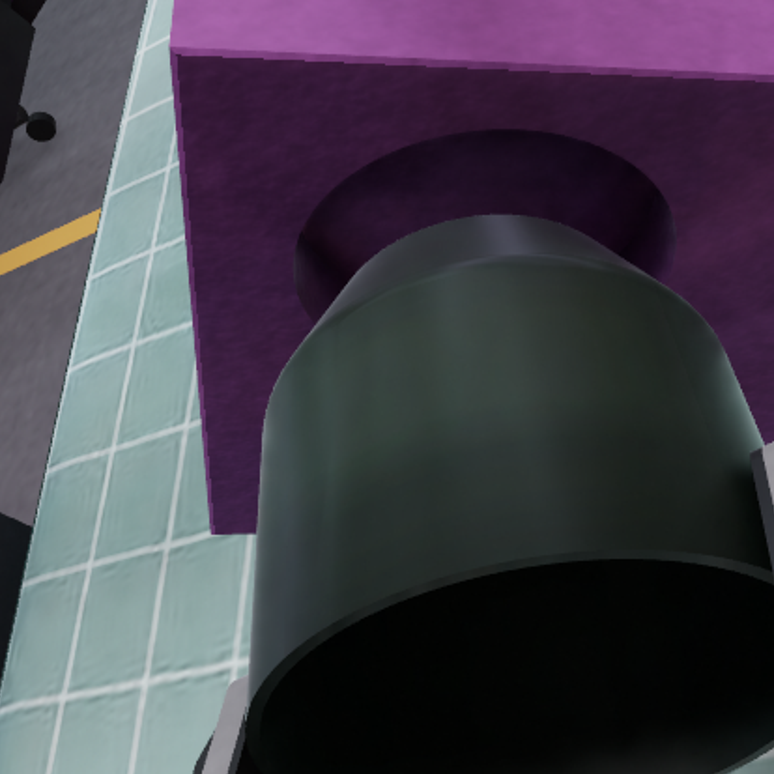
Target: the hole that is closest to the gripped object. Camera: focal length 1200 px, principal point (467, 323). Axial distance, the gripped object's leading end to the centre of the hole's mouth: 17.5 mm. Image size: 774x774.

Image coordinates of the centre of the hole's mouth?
(486, 270)
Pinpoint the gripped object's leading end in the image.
(482, 324)
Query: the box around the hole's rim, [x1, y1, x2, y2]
[293, 129, 676, 379]
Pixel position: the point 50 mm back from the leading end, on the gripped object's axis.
(526, 587)
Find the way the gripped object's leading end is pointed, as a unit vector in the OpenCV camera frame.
[-0.11, -0.73, 0.68]
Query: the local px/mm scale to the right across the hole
5.6
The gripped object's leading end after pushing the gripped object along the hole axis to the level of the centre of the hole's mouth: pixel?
(473, 245)
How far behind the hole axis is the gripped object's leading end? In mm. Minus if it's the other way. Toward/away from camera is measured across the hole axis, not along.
-7.1
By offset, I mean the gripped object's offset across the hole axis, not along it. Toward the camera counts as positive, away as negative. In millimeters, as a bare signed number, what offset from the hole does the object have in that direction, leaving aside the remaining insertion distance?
7.1
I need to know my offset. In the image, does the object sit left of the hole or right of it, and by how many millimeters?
Left of it, 1.7 mm
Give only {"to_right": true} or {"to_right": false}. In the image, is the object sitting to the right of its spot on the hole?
{"to_right": false}
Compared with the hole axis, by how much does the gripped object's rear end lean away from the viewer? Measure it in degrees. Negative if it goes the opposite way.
-5
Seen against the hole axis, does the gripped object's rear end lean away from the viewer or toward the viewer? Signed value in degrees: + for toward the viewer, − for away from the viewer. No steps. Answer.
5
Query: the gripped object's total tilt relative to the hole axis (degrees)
6°
